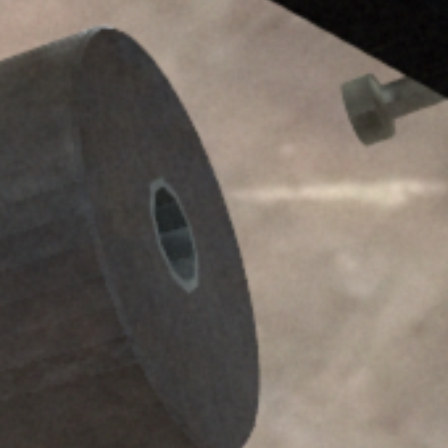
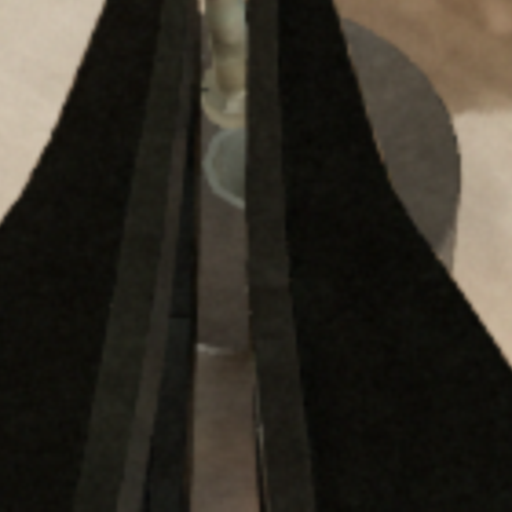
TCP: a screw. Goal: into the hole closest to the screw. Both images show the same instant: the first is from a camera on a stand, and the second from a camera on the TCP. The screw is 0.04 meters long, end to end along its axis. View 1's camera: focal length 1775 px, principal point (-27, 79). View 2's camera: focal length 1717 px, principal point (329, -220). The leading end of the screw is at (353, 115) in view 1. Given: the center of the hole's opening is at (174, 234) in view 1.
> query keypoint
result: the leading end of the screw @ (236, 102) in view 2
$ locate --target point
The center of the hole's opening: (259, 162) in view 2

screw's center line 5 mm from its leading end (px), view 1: (404, 96)
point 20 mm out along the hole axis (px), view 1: (368, 175)
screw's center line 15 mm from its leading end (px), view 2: (225, 13)
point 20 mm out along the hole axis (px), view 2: (252, 54)
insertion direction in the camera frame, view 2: [0.00, 0.70, 0.71]
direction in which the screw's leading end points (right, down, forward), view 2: [0.03, 0.67, 0.74]
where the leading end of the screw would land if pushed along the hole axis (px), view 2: (244, 214)
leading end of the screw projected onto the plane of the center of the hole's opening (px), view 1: (148, 180)
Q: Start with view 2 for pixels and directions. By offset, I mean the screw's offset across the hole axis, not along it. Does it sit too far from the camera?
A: No.
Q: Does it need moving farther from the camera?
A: Yes.
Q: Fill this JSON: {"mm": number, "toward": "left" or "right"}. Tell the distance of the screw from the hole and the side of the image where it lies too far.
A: {"mm": 2, "toward": "left"}
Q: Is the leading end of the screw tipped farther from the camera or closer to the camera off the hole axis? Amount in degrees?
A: farther, 2°
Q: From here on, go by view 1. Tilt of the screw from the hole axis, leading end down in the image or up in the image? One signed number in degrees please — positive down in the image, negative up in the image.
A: 3
